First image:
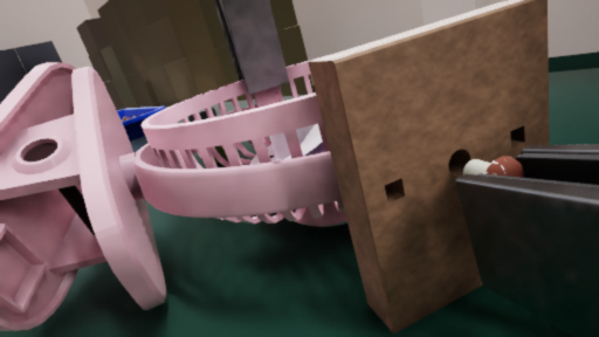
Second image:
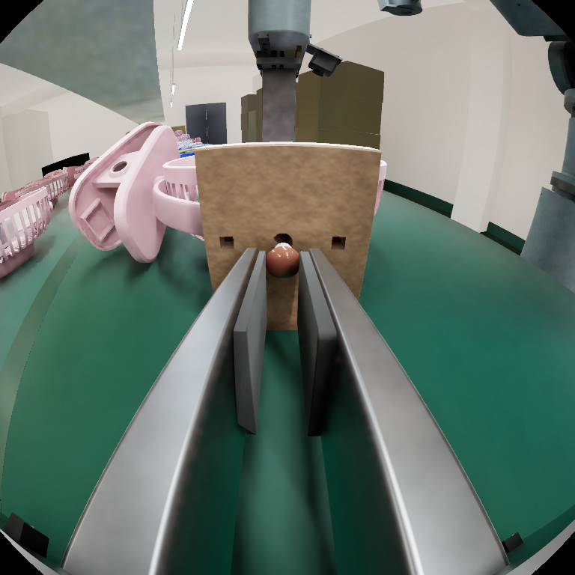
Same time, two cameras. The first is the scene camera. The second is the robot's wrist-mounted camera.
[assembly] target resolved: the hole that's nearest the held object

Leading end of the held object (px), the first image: (472, 170)
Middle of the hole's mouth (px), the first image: (459, 162)
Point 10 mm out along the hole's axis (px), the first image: (488, 171)
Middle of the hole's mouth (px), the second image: (282, 242)
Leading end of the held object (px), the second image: (283, 250)
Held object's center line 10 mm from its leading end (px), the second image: (283, 264)
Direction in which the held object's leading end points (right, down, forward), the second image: [-0.01, -0.57, 0.82]
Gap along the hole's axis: 4.3 mm
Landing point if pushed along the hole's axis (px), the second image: (283, 246)
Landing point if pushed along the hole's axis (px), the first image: (461, 167)

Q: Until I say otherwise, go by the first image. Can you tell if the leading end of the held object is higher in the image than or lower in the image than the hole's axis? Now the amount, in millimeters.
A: Lower, 1.1 mm

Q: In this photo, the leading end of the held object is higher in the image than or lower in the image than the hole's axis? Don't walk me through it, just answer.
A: Lower

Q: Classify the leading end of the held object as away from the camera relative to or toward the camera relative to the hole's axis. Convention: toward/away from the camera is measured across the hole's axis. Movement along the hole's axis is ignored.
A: Away
